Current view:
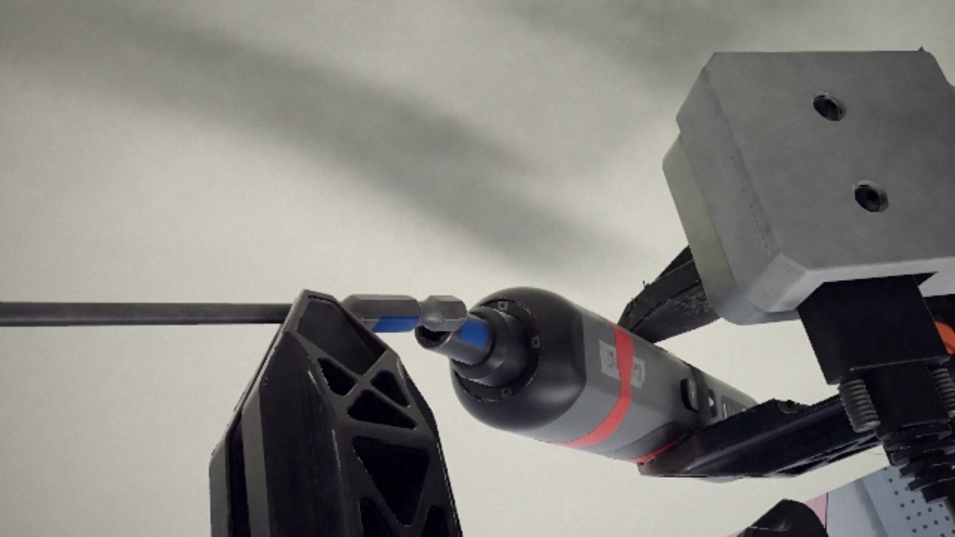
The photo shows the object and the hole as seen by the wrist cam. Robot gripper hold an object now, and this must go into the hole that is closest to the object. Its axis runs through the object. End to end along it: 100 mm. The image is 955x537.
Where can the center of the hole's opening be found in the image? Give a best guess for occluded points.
(433, 325)

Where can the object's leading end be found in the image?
(458, 313)

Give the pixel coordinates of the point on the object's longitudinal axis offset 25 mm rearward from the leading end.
(355, 313)

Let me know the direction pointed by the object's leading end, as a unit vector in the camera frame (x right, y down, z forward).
[0.73, 0.03, 0.68]

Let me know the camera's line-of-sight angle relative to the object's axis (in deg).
48

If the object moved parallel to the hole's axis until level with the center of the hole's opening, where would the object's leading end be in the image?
(468, 317)

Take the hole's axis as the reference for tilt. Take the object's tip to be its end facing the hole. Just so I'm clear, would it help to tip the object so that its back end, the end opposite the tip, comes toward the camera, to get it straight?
Yes

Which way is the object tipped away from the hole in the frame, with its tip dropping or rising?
rising

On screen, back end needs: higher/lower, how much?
Higher, 17°

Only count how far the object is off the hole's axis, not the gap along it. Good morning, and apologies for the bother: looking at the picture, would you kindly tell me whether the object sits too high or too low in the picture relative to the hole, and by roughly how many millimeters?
Too high, by 4.2 mm

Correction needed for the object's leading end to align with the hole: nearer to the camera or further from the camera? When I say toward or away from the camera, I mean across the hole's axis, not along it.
further

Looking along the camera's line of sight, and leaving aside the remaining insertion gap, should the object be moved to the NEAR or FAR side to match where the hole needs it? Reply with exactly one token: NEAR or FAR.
FAR
